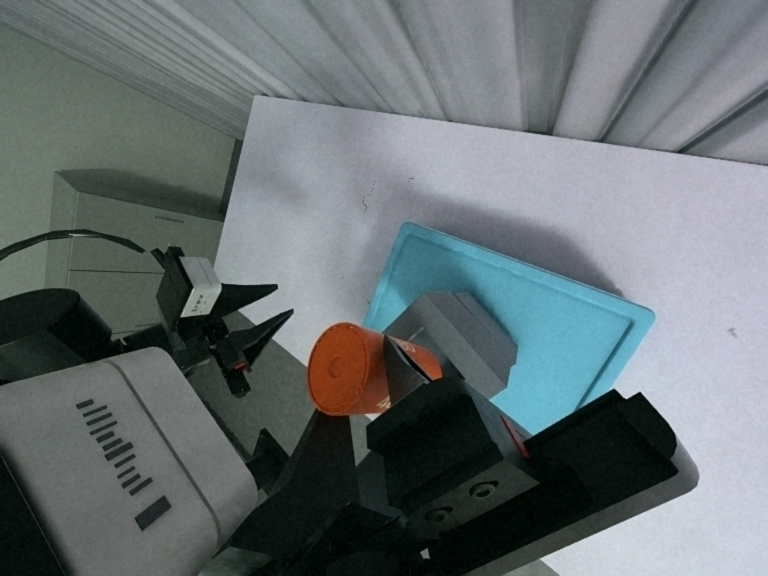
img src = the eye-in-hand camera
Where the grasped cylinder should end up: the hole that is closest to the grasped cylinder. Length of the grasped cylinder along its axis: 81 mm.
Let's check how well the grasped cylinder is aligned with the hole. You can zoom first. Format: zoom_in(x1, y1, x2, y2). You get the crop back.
zoom_in(280, 280, 520, 520)
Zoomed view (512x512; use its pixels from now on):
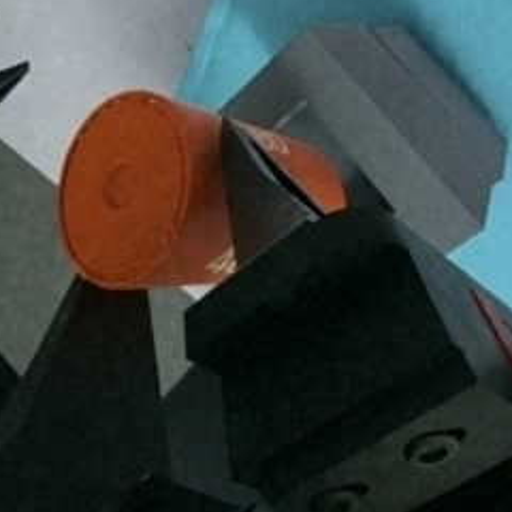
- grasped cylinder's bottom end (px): (284, 207)
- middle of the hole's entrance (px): (300, 191)
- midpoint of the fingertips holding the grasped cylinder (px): (179, 181)
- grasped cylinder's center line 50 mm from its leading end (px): (196, 194)
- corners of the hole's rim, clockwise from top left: (219, 174), (303, 98), (397, 212), (298, 283)
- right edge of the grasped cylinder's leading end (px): (346, 218)
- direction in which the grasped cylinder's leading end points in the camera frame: [0.59, 0.33, 0.74]
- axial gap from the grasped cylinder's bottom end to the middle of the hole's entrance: 17.2 mm
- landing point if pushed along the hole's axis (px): (302, 192)
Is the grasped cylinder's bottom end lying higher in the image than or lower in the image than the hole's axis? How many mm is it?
lower, 0.3 mm
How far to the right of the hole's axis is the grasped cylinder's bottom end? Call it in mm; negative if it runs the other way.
0.4
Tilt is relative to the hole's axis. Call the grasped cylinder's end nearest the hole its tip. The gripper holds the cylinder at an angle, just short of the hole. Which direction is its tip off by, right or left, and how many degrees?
Right, 9 degrees
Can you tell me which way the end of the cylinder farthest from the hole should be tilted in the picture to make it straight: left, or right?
Right
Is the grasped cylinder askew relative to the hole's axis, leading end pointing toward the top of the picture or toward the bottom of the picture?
down
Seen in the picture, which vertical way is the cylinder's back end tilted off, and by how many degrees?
Up, 20°
